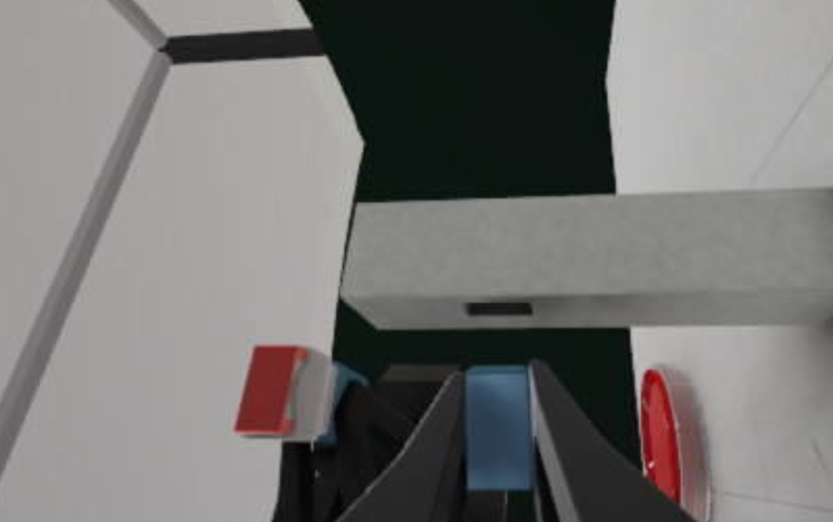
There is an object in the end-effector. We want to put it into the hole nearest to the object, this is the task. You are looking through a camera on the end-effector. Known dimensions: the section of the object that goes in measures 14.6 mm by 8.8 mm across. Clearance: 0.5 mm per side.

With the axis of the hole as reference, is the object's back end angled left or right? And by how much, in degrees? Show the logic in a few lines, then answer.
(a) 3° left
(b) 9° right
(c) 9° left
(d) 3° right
Leading end at (497, 367)
20 mm back along its center line: (499, 466)
If it were straight, that would be at (494, 470)
The difference has a component of 5.2 px right
At about 4.9 px/mm, that's 5.2 / 4.9 = 1.1 mm
Its back end leans asin(1.1 / 20) = 3° that way, so its leading end points left
Final answer: d
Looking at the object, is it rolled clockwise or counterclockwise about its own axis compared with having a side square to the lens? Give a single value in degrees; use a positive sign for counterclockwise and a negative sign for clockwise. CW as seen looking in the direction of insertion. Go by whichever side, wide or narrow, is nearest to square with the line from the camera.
6
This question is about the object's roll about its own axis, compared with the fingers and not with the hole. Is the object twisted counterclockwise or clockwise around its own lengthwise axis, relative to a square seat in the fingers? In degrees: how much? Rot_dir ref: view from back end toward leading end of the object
6° counterclockwise
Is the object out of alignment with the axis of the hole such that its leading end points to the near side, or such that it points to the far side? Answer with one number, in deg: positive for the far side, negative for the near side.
-17
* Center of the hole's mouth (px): (498, 309)
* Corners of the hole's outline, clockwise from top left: (461, 302), (530, 301), (533, 315), (468, 316)
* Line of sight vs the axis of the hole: 72°
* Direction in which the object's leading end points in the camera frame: [-0.03, -0.98, 0.20]
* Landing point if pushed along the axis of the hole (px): (498, 309)
